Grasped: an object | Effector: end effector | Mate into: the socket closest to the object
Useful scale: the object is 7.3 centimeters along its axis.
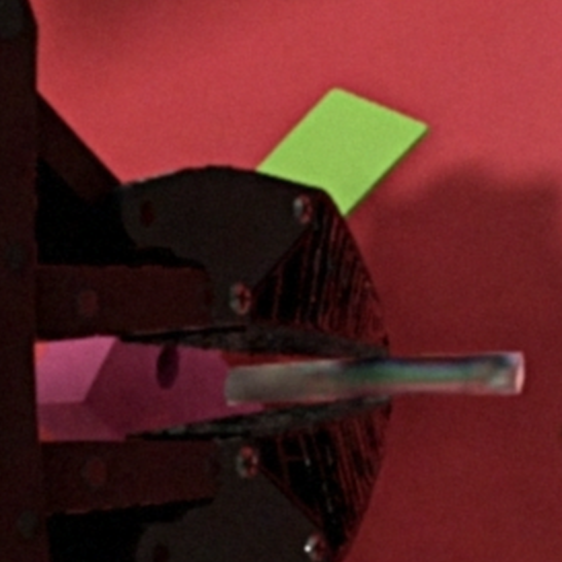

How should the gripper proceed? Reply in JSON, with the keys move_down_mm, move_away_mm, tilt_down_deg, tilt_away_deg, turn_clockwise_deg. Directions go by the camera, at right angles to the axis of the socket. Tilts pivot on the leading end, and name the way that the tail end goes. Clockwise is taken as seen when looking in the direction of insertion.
{"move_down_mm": -5.5, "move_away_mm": 1.7, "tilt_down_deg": 1, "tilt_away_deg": -5, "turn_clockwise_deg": 0}
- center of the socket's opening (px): (167, 365)
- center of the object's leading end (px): (231, 386)
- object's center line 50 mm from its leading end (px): (420, 376)
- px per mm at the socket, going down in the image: 4.0
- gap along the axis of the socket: 23.1 mm
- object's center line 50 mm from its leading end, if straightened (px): (411, 381)
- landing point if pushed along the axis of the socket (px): (163, 388)
